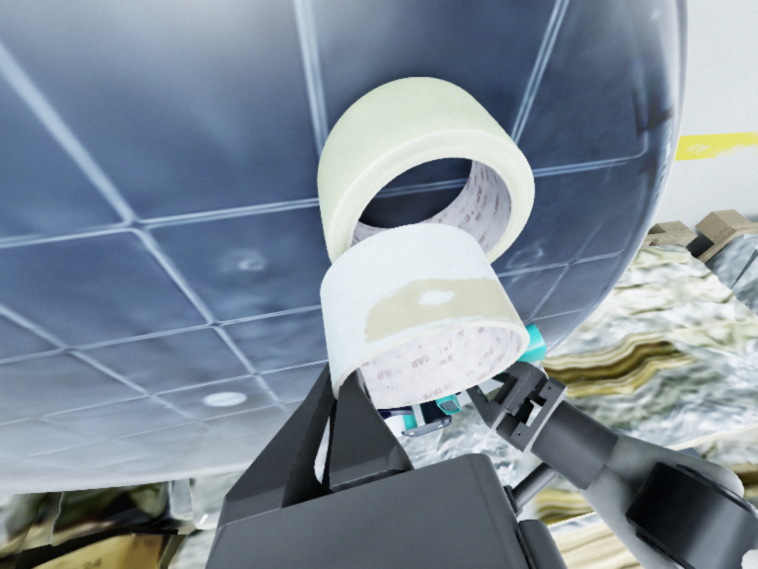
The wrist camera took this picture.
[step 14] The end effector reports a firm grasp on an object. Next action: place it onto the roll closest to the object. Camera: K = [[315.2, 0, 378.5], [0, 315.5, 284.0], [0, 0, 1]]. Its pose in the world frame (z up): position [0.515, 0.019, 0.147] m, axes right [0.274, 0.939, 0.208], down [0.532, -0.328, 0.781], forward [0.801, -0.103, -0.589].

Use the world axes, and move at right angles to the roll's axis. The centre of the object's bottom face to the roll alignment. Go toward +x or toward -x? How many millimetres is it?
-x, 23 mm
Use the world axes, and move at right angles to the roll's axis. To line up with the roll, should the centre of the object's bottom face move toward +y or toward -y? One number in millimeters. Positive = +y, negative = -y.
21
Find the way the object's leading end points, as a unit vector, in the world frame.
[-0.01, 0.00, -1.00]
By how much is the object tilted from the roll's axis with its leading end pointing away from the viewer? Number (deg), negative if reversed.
-1
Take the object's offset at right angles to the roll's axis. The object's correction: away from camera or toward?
Toward the camera.
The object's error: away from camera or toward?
Away from the camera.
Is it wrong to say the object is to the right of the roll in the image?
Yes
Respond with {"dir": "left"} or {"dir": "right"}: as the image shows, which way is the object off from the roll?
{"dir": "left"}
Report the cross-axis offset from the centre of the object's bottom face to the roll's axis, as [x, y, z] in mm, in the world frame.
[-23.0, 20.8, 0.0]
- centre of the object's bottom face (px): (402, 285)
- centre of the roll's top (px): (432, 235)
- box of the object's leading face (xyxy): [320, 222, 482, 327]
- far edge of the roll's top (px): (446, 289)
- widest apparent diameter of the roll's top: 221 px
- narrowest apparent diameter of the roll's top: 147 px
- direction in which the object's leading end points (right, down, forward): [-0.21, -0.79, 0.58]
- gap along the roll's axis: 5 mm
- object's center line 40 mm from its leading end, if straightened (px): (425, 355)
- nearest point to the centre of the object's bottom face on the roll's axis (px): (435, 243)
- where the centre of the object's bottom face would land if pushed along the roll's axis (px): (400, 277)
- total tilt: 1 degree
